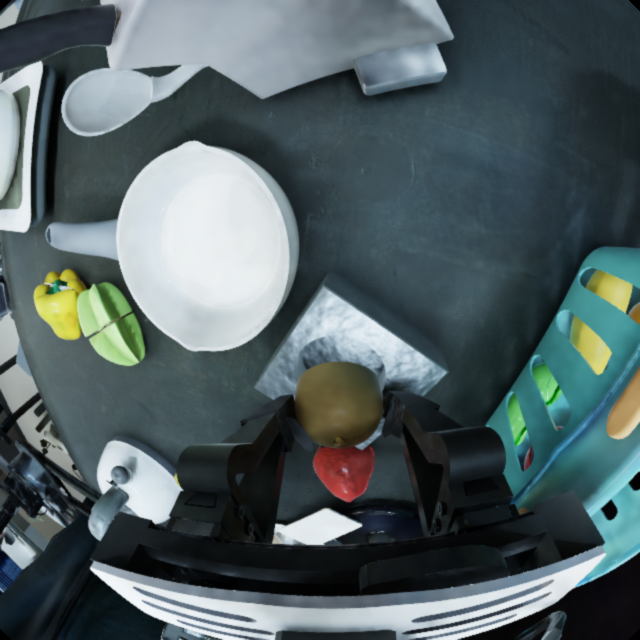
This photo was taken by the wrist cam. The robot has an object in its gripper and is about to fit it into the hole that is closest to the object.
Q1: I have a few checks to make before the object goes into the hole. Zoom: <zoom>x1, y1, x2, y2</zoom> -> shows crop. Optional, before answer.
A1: <zoom>250, 310, 430, 490</zoom>
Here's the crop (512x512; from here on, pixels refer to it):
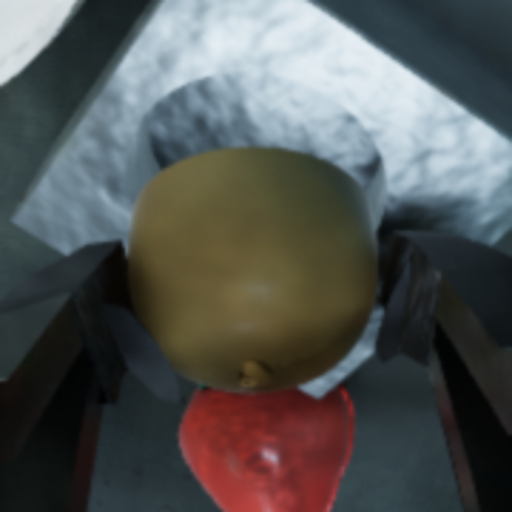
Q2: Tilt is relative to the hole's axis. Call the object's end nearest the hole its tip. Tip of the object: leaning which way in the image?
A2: Left
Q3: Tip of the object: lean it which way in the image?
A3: Right
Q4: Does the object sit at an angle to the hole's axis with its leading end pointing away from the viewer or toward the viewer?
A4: toward
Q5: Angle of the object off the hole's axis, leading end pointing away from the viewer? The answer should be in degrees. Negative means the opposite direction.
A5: -15
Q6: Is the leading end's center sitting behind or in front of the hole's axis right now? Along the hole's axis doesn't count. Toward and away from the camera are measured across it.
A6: behind
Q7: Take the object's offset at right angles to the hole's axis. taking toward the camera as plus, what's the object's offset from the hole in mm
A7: -3 mm
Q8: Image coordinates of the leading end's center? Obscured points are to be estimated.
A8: (250,223)
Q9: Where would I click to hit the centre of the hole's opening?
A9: (252,190)
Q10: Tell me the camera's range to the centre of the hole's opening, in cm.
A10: 17.2 cm
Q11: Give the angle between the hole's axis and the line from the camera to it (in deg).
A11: 35
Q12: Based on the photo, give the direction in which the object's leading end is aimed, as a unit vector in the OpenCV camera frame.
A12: [0.00, -0.64, 0.77]
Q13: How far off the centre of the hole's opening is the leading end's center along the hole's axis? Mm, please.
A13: 7 mm
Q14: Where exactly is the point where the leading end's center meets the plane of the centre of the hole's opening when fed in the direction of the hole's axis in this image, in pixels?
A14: (254,202)
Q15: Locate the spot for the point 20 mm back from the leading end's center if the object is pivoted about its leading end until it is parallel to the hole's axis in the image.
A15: (236,292)
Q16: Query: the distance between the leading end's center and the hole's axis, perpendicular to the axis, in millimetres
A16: 3
